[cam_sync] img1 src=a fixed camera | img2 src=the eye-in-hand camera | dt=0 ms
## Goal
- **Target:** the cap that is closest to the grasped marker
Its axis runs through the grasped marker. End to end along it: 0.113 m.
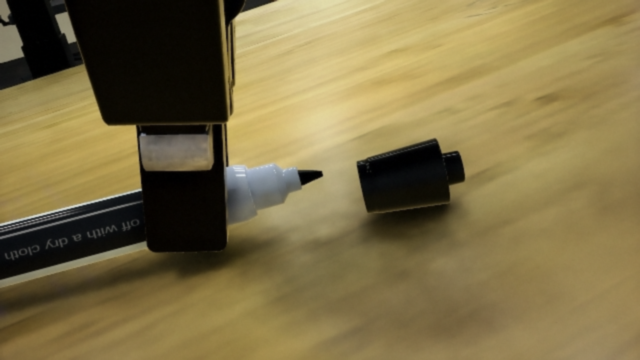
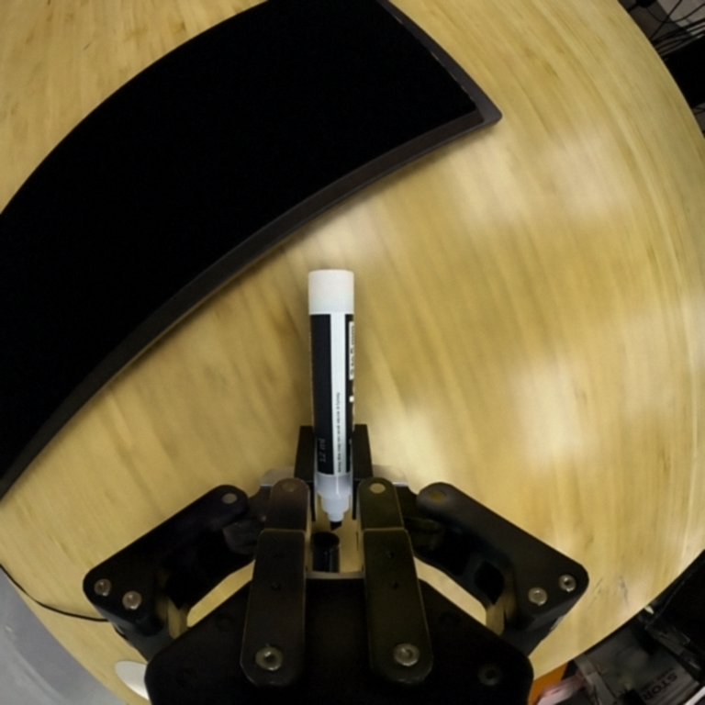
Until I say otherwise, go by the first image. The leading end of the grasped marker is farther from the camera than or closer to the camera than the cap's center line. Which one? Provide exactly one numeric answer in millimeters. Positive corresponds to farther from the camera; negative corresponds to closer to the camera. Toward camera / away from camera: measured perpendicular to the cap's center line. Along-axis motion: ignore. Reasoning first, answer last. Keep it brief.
The first image: leading end at [322, 172], cap at [361, 187]
The second image: leading end at [334, 529], cap at [324, 539]
Let g be the gap along the axis, d the offset away from the first image's camera, and s the offset downward in the first image
s ≈ -6.5 mm
In the first image it looks 10.0 mm out along the axis: 1.0 g - 0.02 d = 10.0
In the second image it looks 4.3 mm across the axis (right is positive): 0.91 d - 0.41 s = 4.3
Solving: g = 10.0 mm, d = 1.8 mm
=> 1.8

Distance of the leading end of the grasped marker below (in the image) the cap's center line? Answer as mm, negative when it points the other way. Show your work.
Leading end at [322, 172], cap at [361, 187]
Gap along the axis ≈ 10.1 mm
Pushed straight in, it lands at [357, 165]
Its miss has a component of 23.2 px up in the image
Scale that way ≈ 3.55 px/mm
Offset = 23.2 / 3.55 = 6.5 mm
=> -6.5

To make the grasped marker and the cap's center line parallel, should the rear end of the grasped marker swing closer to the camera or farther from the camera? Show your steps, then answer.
Leading end at [322, 172]
50 mm back along its center line: [152, 216]
If it were straight, that would be at [154, 209]
The difference has a component of 4.2 px closer to the camera
At about 1.12 px/mm, that's 4.2 / 1.12 = 3.8 mm
Its rear end leans asin(3.8 / 50) = 4° that way, so its leading end points farther from the camera
=> Farther

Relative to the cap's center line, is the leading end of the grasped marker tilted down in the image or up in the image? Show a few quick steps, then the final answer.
Leading end at [322, 172]
50 mm back along its center line: [152, 216]
If it were straight, that would be at [154, 209]
The difference has a component of 7.1 px down in the image
At about 3.48 px/mm, that's 7.1 / 3.48 = 2.0 mm
Its rear end leans asin(2.0 / 50) = 2° that way, so its leading end points up in the image
=> Up
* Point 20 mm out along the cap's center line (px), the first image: [292, 202]
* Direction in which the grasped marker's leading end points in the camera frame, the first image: [0.97, -0.25, -0.01]
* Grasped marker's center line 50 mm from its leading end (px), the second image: [331, 429]
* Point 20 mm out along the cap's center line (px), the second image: [326, 505]
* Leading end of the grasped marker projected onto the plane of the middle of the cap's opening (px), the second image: [333, 546]

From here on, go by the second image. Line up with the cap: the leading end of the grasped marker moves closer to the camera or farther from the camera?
Farther

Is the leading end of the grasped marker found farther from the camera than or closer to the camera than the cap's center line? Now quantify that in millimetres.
Closer, 5.2 mm
